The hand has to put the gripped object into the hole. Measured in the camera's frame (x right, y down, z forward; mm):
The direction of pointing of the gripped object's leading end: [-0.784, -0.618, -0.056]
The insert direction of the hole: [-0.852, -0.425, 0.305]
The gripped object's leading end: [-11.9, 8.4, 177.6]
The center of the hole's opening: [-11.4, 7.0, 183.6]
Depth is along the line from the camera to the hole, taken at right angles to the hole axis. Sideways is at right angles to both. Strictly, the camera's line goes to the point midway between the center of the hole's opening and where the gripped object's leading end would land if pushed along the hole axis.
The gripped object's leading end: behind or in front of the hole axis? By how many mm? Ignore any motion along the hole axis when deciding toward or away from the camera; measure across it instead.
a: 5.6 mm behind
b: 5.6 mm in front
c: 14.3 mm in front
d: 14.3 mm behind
b

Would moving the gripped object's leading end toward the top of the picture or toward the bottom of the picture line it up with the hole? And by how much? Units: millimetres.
Up, 1.9 mm

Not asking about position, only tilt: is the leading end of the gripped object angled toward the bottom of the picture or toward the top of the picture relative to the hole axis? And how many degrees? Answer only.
Up, 10 degrees

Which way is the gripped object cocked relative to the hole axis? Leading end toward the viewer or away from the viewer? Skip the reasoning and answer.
Toward
